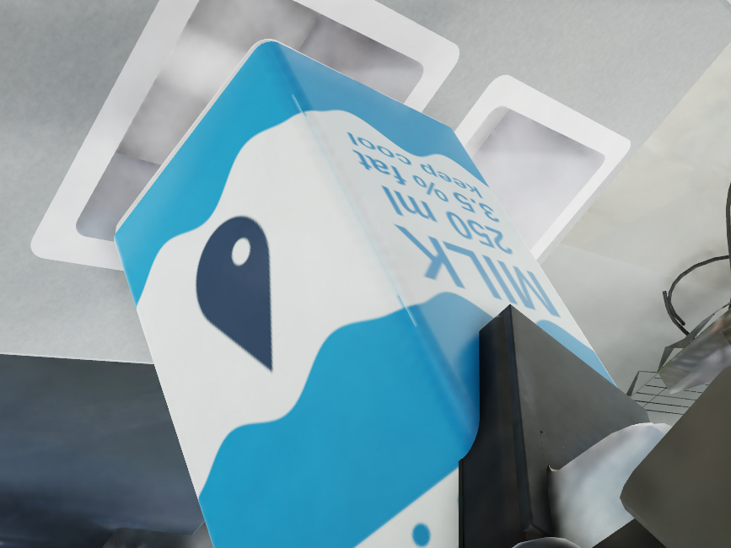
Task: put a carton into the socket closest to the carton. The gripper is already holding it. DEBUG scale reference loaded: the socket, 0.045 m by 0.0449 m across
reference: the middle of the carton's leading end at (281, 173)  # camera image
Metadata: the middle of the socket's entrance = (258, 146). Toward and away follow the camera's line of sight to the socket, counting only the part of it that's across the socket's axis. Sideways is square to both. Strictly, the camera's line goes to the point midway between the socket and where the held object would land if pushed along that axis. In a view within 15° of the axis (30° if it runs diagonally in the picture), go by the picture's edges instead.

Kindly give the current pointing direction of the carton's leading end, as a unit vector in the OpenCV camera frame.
[-0.36, -0.77, 0.53]
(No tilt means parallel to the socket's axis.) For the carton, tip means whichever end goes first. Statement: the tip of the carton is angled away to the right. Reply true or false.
true
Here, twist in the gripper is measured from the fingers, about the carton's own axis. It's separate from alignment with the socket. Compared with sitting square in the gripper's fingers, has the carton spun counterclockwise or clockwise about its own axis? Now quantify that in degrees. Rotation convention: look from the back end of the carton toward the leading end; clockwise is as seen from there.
0°
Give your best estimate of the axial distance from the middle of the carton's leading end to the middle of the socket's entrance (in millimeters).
7.4
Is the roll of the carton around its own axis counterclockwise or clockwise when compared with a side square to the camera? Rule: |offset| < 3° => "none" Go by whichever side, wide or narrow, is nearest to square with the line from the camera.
Counterclockwise
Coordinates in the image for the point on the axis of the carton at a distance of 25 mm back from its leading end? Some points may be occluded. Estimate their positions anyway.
(340, 297)
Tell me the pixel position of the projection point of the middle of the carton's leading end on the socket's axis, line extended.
(280, 174)
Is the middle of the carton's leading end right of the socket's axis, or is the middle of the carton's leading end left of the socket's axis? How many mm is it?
0.1 mm right
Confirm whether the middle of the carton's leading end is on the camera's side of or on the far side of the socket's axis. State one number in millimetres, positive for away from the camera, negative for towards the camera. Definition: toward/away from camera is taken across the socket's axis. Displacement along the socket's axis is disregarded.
-0.1
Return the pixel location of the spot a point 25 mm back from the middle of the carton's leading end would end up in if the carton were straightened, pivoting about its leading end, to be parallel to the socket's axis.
(366, 281)
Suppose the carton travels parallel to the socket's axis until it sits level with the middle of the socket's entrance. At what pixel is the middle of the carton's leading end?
(258, 145)
